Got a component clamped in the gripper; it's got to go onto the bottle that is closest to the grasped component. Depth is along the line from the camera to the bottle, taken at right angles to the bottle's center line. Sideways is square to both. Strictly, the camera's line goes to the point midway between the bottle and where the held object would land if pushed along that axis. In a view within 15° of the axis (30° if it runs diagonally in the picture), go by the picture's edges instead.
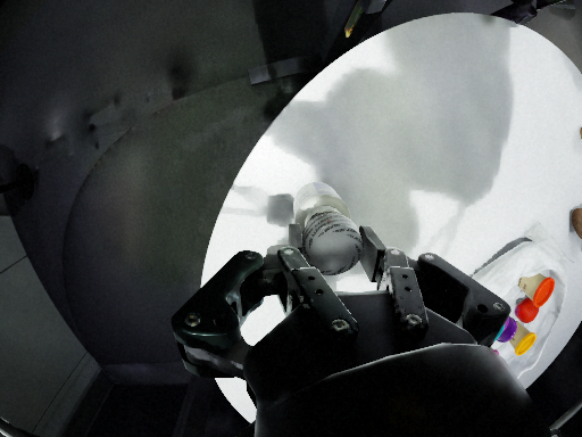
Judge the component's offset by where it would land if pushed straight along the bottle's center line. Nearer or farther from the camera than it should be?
nearer
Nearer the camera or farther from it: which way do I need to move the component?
Farther from it.
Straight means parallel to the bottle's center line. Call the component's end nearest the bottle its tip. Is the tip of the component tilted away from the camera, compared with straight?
No
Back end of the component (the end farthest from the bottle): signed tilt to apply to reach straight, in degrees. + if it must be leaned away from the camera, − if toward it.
-11°
